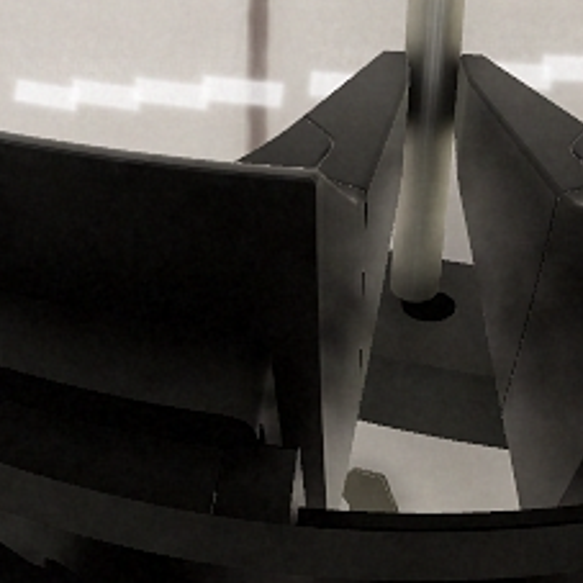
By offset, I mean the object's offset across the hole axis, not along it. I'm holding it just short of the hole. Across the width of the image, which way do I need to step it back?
To the right.
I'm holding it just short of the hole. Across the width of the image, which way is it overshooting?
To the left.
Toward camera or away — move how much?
2.6 mm toward the camera.
